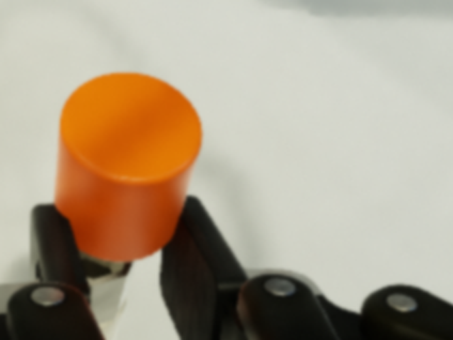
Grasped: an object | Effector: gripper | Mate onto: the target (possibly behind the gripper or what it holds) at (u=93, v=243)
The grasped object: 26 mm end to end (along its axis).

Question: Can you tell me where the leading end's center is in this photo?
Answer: [116, 209]
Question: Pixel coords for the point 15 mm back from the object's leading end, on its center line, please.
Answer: [125, 163]
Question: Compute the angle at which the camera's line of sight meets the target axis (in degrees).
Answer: 31°
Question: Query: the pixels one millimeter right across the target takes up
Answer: 4.9
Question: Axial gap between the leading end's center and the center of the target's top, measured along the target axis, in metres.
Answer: 0.0124 m
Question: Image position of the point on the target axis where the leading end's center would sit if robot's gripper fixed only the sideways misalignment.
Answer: [99, 211]
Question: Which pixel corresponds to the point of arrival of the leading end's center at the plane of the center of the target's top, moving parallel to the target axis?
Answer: [109, 242]
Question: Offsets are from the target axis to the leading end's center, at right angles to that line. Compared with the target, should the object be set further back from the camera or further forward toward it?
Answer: Further forward
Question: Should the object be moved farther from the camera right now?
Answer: No
